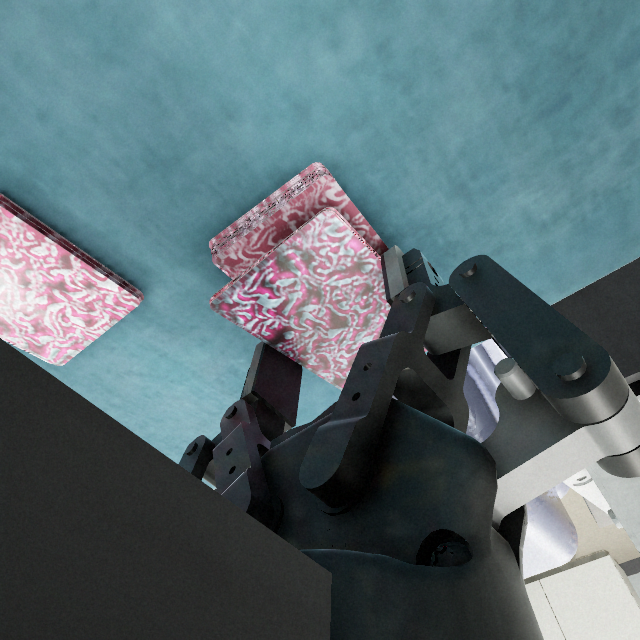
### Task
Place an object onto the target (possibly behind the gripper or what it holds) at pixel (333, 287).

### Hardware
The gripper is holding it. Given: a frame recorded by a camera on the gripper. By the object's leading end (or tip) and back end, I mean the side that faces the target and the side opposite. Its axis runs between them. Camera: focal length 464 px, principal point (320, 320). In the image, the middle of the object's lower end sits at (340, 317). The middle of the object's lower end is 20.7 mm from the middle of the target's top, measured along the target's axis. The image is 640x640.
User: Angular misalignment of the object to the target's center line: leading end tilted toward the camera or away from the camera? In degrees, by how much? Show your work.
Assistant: Leading end at (340, 317)
10 mm back along its center line: (345, 335)
If it were straight, that would be at (345, 334)
The difference has a component of 0.9 px away from the camera
At about 1.79 px/mm, that's 0.9 / 1.79 = 0.5 mm
Its back end leans asin(0.5 / 10) = 3° that way, so its leading end points toward the camera
So: toward, 3°
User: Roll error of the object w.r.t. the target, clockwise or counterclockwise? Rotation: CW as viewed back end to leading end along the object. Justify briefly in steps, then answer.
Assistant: Across its leading end, its midline runs from (287, 353) to (400, 277)
Matched to the target, that would run from (284, 351) to (402, 279)
So it's rolled about 3° counterclockwise
So: counterclockwise
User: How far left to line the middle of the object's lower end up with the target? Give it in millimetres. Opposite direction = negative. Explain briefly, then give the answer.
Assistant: Leading end at (340, 317), target at (333, 287)
Gap along the axis ≈ 20.7 mm
Pushed straight on, it lands at (332, 286)
Its miss has a component of 0.5 px left
Scale that way ≈ 2.28 px/mm
Offset = 0.5 / 2.28 = 0.2 mm
So: -0.2
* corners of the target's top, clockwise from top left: (209, 260), (328, 170), (436, 308), (336, 368)
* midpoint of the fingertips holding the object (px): (338, 316)
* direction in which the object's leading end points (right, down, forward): [-0.15, -0.71, 0.69]
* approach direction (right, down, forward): [-0.14, -0.67, 0.73]
